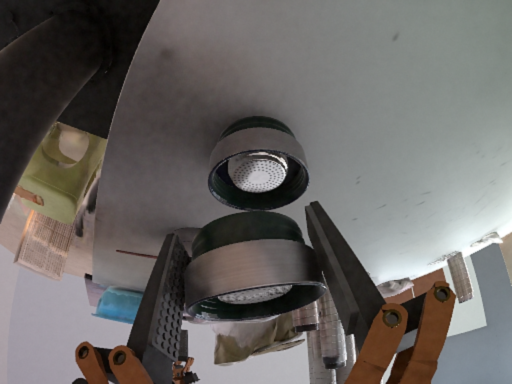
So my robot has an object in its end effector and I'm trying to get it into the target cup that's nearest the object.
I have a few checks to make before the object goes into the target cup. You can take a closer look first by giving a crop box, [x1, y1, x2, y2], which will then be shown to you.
[140, 94, 430, 384]
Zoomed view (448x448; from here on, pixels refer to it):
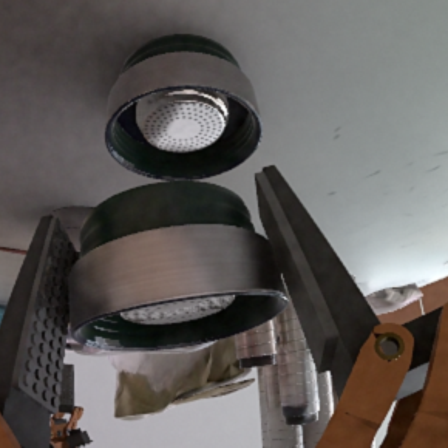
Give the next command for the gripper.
Swing the object's tail end 7° left and 6° away from the camera, pivoting on its leading end. Shift the object 8.8 mm right and 5.4 mm away from the camera. Then slide it straight in.
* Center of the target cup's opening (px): (184, 142)
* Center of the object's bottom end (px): (165, 229)
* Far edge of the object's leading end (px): (169, 261)
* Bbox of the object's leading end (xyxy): [81, 179, 246, 262]
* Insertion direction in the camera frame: [-0.04, -0.82, 0.57]
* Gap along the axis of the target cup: 41.9 mm
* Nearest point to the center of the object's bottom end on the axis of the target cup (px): (189, 233)
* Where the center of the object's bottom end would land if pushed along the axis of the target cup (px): (163, 135)
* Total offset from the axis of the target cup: 10.4 mm
